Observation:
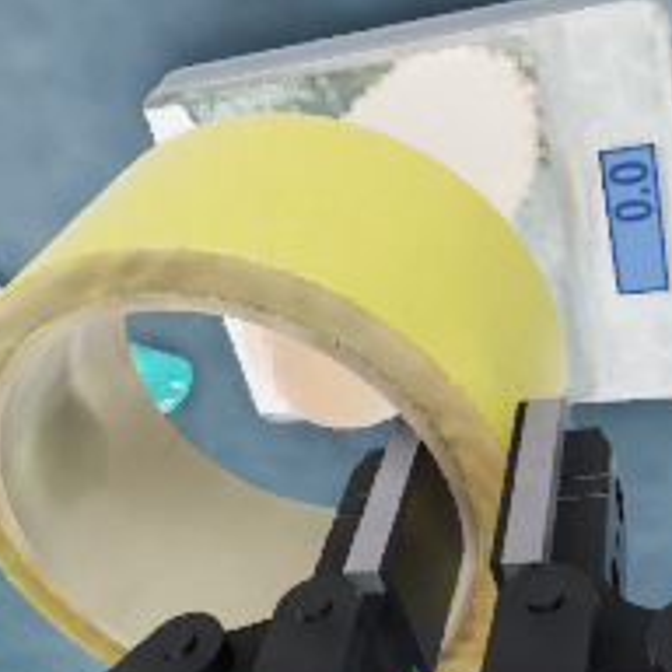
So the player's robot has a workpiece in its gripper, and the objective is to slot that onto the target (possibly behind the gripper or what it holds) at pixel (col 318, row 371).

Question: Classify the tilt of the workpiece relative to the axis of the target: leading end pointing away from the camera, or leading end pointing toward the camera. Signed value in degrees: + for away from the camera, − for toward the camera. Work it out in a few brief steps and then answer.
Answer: If it were straight, the workpiece would be seen about 41° from end-on
It's seen about 37° from end-on
Its tail end leans 41 - 37 = 4° toward the camera, so its leading end points away from the camera
Final answer: 4
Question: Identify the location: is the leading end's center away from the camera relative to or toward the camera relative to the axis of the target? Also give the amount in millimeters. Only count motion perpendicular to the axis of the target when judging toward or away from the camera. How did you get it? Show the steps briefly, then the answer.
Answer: Leading end at [310, 353], target at [318, 371]
Gap along the axis ≈ 12.2 mm
Pushed straight on, it lands at [326, 319]
Its miss has a component of 51.3 px toward the camera
Scale that way ≈ 3.56 px/mm
Offset = 51.3 / 3.56 = 14.4 mm
Final answer: toward, 14.4 mm
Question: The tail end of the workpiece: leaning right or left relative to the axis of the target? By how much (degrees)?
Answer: left, 2°
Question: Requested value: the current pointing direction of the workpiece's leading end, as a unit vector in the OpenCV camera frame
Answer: [0.27, -0.56, 0.79]
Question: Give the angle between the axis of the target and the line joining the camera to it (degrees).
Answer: 41°
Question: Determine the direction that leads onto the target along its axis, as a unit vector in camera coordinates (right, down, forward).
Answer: [0.26, -0.61, 0.75]
